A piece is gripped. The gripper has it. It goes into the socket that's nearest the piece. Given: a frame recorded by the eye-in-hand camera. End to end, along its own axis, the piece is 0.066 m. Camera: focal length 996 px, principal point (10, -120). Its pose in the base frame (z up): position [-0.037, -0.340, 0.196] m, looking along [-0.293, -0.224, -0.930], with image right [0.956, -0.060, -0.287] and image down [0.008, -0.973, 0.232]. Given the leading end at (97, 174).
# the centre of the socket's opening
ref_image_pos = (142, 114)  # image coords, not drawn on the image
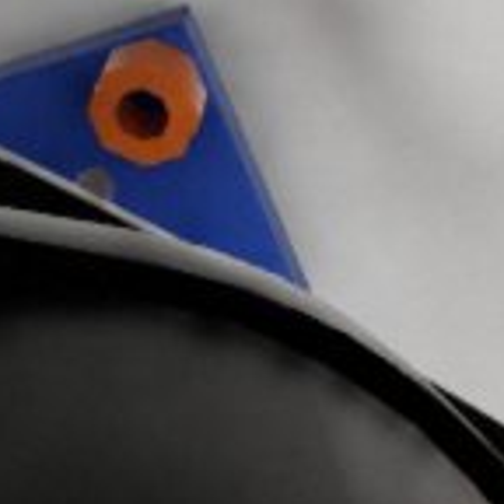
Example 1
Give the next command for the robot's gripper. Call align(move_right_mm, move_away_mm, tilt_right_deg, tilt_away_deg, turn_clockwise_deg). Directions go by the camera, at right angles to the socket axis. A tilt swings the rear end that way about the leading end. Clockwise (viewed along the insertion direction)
align(3.6, -9.0, -3, 0, 0)

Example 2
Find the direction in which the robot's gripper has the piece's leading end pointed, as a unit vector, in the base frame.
[-0.05, 0.01, -1.00]

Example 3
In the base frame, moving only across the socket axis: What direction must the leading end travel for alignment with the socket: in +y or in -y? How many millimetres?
+y, 7.1 mm

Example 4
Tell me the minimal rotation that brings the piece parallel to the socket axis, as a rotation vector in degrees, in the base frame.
[-1, -3, 0]

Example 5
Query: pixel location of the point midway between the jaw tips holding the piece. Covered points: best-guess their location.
(59, 323)

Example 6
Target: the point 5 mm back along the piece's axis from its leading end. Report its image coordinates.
(93, 189)

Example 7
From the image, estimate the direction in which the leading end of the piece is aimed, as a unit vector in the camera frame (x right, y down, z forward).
[0.24, -0.24, 0.94]

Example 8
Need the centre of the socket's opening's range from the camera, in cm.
19.4 cm

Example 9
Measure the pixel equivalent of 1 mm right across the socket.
5.4

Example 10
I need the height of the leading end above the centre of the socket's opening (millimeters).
10.8 mm

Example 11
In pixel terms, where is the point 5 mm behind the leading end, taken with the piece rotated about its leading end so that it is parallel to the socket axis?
(91, 189)

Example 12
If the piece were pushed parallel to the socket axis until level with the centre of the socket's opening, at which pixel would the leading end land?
(109, 146)

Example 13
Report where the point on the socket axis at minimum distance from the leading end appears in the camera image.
(132, 142)

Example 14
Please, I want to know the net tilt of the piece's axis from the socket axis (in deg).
3°

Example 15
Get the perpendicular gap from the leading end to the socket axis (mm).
9.7 mm
